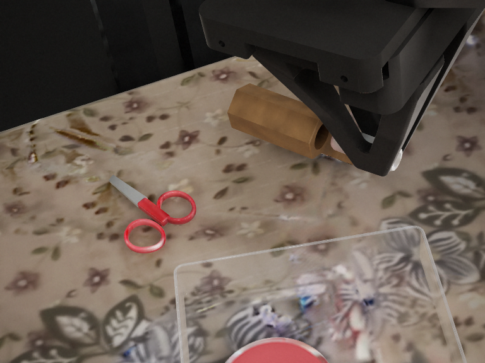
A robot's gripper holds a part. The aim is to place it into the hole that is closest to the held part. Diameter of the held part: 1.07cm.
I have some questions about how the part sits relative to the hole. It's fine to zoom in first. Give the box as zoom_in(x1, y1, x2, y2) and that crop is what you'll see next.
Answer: zoom_in(280, 60, 420, 200)
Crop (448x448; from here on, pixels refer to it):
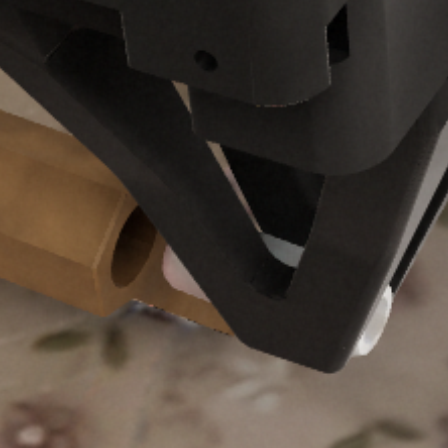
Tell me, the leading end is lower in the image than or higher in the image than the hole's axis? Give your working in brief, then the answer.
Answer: Leading end at (180, 246), hole at (135, 243)
Gap along the axis ≈ 6.5 mm
Pushed straight in, it lands at (137, 229)
Its miss has a component of 13.8 px toward the top of the picture
Scale that way ≈ 7.62 px/mm
Offset = 13.8 / 7.62 = 1.8 mm
Answer: Higher
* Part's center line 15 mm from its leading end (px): (282, 285)
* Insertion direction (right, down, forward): [-0.83, -0.35, 0.44]
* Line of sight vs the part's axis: 69°
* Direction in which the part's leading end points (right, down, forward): [-0.83, -0.36, 0.44]
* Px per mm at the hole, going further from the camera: 2.9
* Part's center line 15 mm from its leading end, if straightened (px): (282, 284)
